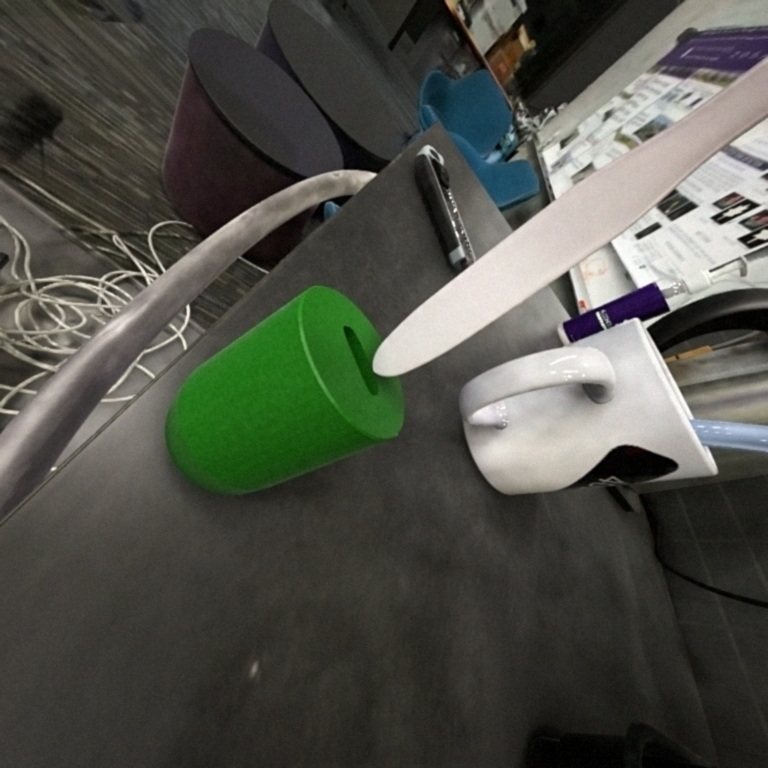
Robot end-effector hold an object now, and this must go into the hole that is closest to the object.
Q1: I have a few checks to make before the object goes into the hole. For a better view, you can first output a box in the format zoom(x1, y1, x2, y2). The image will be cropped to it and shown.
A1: zoom(300, 230, 570, 500)
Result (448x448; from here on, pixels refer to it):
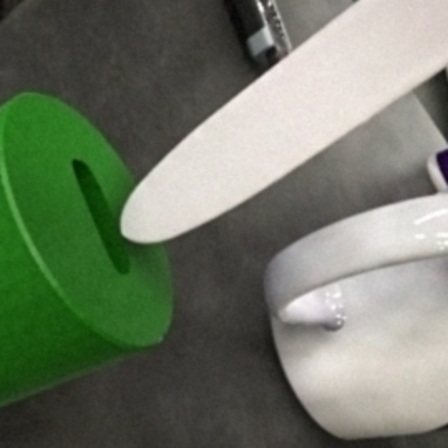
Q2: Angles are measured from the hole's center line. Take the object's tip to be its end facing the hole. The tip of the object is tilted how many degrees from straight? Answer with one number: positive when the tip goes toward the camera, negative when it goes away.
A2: +9°
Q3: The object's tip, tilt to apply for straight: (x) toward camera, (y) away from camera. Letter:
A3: y
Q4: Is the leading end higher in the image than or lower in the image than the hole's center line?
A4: Lower
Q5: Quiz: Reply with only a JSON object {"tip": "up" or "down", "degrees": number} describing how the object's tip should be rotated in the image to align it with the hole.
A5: {"tip": "up", "degrees": 9}
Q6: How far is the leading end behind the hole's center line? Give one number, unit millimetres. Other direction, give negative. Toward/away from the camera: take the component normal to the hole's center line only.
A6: 1.9
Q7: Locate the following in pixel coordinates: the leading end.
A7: (124, 234)
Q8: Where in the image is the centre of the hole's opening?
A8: (103, 216)
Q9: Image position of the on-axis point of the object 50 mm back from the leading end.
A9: (403, 29)
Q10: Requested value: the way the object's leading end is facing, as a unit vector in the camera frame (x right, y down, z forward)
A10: [-0.79, 0.56, 0.25]
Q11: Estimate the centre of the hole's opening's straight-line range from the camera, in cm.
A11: 8.1 cm
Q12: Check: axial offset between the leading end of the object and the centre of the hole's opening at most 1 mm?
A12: Yes
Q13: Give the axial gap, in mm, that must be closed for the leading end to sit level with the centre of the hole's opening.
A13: 1.0 mm
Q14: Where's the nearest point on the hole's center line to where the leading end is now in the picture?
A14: (108, 213)
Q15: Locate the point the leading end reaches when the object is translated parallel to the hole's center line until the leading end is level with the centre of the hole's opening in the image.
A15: (119, 236)
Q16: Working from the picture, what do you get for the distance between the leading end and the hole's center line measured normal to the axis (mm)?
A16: 4.6 mm
